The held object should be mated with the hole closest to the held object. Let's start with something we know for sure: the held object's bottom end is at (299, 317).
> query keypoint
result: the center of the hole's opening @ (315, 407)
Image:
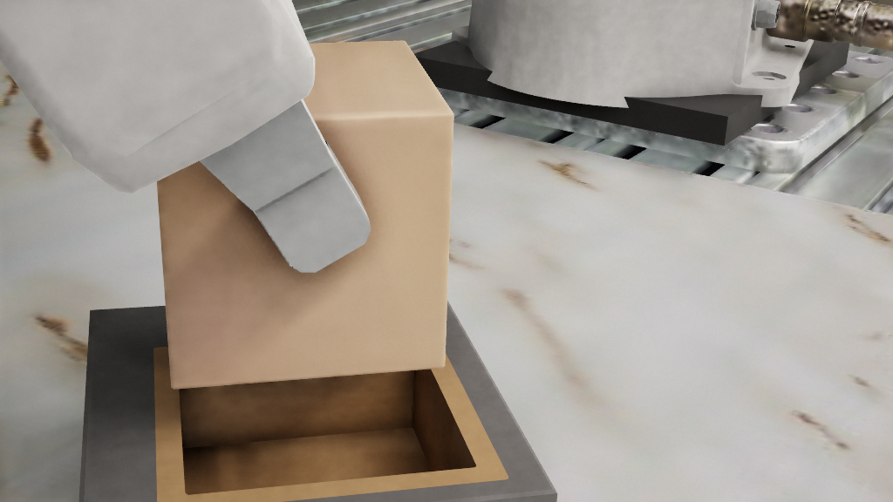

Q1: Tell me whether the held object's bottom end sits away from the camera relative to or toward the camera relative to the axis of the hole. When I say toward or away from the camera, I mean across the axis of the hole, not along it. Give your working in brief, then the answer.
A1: Bottom at (299, 317), hole at (315, 407)
Gap along the axis ≈ 15.9 mm
Pushed straight in, it lands at (299, 376)
Its miss has a component of 31.3 px away from the camera
Scale that way ≈ 2.04 px/mm
Offset = 31.3 / 2.04 = 15.3 mm
Answer: Away

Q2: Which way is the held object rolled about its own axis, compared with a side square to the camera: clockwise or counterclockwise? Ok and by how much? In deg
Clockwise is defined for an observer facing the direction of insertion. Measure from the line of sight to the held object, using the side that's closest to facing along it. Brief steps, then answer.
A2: Across its bottom, its midline runs from (172, 326) to (422, 309)
Square to the camera, that would run from (172, 322) to (423, 313)
So it's rolled about 4° counterclockwise
Answer: 4° counterclockwise

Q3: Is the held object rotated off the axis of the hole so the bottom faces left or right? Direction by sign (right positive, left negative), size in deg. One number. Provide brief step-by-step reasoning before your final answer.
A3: Bottom at (299, 317)
10 mm back along its center line: (298, 280)
If it were straight, that would be at (299, 279)
The difference has a component of 1.0 px left
At about 4.25 px/mm, that's 1.0 / 4.25 = 0.2 mm
Its rear end leans asin(0.2 / 10) = 1° that way, so its bottom points right
Answer: 1

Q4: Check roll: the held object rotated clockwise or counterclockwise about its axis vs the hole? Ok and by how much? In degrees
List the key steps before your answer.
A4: Across its bottom, its midline runs from (172, 326) to (422, 309)
Matched to the hole, that would run from (172, 328) to (421, 307)
So it's rolled about 2° clockwise
Answer: 2° clockwise

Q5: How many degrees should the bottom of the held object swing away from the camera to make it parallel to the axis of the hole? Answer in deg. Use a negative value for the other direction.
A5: -1

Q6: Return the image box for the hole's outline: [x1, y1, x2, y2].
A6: [174, 338, 478, 495]

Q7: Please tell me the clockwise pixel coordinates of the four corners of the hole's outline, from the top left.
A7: (174, 355), (416, 338), (478, 467), (185, 495)

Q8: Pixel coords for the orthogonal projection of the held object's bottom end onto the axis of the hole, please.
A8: (315, 346)
